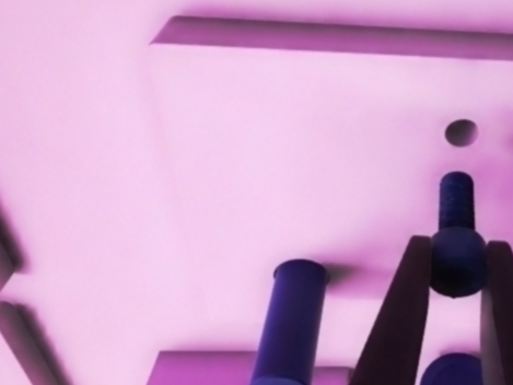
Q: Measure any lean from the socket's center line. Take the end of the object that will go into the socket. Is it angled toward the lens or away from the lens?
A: Away from the lens

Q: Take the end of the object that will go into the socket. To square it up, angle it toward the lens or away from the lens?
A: Toward the lens

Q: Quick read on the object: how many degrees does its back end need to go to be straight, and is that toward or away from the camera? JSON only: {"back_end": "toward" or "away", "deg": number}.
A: {"back_end": "away", "deg": 2}

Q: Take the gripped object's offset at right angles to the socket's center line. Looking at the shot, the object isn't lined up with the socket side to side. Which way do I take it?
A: Right

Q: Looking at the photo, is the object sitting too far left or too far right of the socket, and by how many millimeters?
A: Too far left, 3 mm

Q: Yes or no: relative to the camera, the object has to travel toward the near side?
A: Yes

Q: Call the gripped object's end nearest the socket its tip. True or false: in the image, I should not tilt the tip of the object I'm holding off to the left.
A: False
